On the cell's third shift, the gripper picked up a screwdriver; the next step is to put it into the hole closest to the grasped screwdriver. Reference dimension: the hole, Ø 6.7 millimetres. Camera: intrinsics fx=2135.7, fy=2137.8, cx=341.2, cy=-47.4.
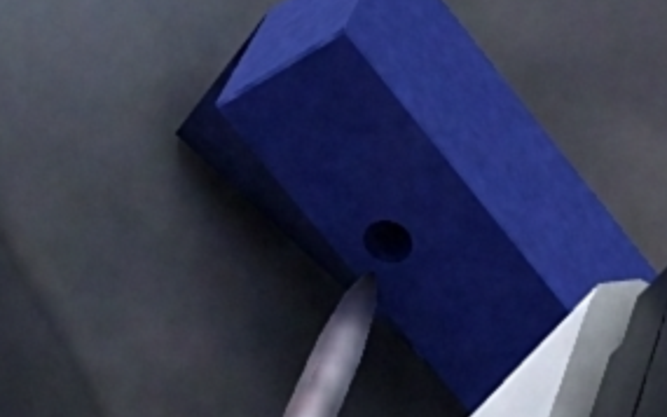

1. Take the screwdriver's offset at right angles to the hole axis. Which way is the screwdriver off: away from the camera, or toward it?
away
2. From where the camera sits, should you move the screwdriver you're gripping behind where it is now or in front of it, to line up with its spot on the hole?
In front
